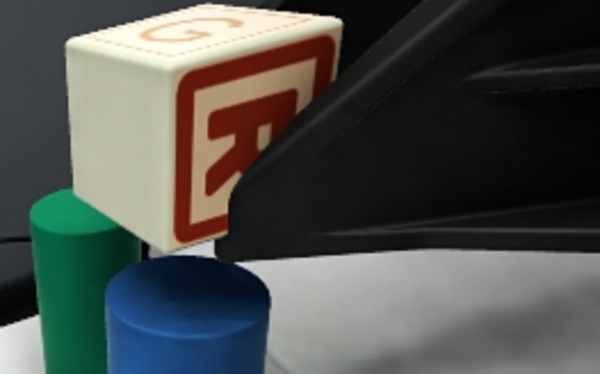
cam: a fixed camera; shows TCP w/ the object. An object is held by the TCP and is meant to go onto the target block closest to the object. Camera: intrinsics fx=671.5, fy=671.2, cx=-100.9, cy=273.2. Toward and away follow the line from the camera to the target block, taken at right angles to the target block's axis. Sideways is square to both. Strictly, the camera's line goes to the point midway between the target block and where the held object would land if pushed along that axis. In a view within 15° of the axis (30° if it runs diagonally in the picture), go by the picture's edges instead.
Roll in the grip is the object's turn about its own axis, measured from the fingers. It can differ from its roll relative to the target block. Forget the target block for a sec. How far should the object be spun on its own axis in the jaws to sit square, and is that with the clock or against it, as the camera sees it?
17.8 degrees with the clock

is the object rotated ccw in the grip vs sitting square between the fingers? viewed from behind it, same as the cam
yes

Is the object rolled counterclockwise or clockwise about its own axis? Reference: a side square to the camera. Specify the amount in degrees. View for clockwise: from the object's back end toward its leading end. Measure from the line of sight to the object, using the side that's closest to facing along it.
counterclockwise, 35.3°

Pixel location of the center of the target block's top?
(184, 290)

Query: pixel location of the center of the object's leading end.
(184, 202)

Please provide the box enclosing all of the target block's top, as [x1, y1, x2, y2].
[104, 253, 270, 335]

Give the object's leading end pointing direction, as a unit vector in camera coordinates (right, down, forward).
[0.19, 0.86, 0.47]

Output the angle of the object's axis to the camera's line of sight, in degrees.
65.3°

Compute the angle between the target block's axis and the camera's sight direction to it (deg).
57.8°

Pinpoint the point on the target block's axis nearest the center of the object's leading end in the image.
(186, 202)

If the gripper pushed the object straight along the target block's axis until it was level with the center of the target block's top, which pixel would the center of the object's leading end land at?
(183, 291)

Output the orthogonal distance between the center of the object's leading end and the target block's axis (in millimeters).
0.3 mm
